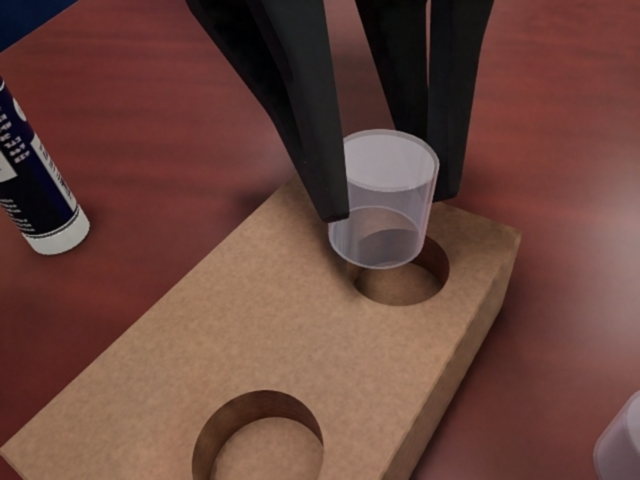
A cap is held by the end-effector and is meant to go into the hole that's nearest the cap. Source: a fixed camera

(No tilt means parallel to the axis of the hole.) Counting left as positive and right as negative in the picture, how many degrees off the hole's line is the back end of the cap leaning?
-5°

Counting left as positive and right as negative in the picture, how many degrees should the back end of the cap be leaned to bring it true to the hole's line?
5°

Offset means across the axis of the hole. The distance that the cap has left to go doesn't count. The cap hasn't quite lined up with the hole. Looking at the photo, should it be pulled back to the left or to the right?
It should be pulled back to the right.

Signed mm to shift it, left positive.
-5.8 mm

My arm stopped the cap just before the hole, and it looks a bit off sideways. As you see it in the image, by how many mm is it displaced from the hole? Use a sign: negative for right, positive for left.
+5.8 mm

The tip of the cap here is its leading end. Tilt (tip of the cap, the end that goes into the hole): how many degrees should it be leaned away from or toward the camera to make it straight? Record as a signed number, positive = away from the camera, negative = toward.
3°
